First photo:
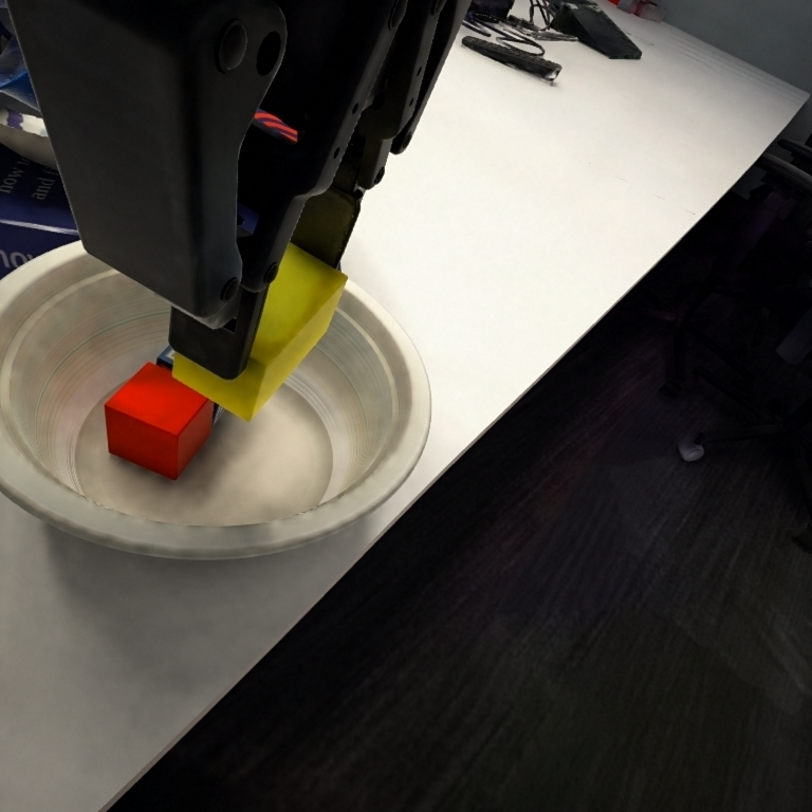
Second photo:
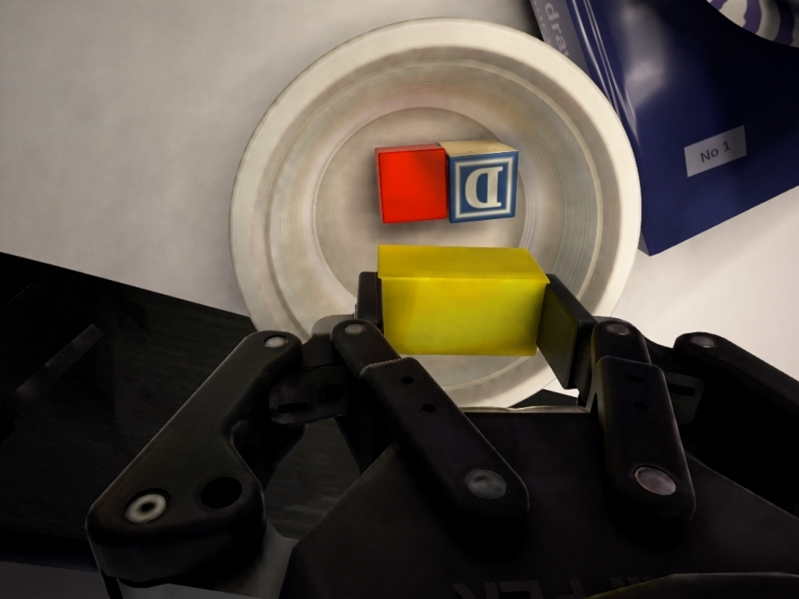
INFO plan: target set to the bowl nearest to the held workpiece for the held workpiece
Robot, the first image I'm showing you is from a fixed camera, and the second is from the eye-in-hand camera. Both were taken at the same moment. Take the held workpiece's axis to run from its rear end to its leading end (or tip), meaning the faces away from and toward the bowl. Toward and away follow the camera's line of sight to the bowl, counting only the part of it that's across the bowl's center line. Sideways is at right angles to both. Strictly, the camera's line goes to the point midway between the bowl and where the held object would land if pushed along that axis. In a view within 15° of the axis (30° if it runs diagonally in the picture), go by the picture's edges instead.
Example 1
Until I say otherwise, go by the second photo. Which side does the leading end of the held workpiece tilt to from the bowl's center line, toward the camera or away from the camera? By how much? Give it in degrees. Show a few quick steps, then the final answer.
If it were straight, the held workpiece would be seen about 22° from end-on
It's seen about 26° from end-on
Its rear end leans 26 - 22 = 4° away from the camera, so its leading end points toward the camera
Final answer: toward, 4°
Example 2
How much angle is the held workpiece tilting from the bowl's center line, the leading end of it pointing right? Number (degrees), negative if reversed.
6
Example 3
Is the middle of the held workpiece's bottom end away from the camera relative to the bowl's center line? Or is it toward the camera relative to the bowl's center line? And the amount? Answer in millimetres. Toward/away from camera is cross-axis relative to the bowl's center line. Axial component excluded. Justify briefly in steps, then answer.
The second photo: leading end at (449, 281), bowl at (441, 250)
The first photo: leading end at (256, 351), bowl at (224, 353)
Let g be the gap along the axis, d the offset away from the second photo's camera, and s the offset to the right in the second photo
s ≈ -3.4 mm
In the second photo it looks 11.4 mm out along the axis: 0.32 g + 0.95 d + 0.03 s = 11.4
In the first photo it looks 2.1 mm out along the axis: 0.73 g + 0.06 d + 0.68 s = 2.1
Solving: g = 5.2 mm, d = 10.4 mm
Final answer: away, 10.4 mm
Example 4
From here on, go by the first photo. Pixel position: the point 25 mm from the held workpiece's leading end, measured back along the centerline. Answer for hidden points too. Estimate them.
(270, 301)
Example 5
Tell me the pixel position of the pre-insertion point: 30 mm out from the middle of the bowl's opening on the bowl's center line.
(232, 285)
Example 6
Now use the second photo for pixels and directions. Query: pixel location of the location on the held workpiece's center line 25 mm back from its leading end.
(458, 313)
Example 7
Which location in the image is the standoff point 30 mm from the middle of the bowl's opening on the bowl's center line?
(457, 275)
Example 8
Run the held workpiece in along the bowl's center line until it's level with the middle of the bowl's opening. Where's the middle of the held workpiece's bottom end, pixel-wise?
(446, 276)
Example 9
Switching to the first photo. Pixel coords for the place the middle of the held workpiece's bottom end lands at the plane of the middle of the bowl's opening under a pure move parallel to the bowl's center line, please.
(254, 362)
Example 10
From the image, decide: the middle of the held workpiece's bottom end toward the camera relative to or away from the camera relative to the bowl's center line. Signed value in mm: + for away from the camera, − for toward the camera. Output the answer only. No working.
-2.2
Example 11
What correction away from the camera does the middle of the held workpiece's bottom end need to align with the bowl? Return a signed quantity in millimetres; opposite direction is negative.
2.2
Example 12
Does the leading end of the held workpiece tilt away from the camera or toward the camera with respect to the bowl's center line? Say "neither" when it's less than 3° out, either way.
away
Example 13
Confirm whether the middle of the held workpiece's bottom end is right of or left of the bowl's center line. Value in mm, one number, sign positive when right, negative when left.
10.6
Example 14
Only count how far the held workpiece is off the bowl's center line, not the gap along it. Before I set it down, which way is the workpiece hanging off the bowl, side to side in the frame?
Right
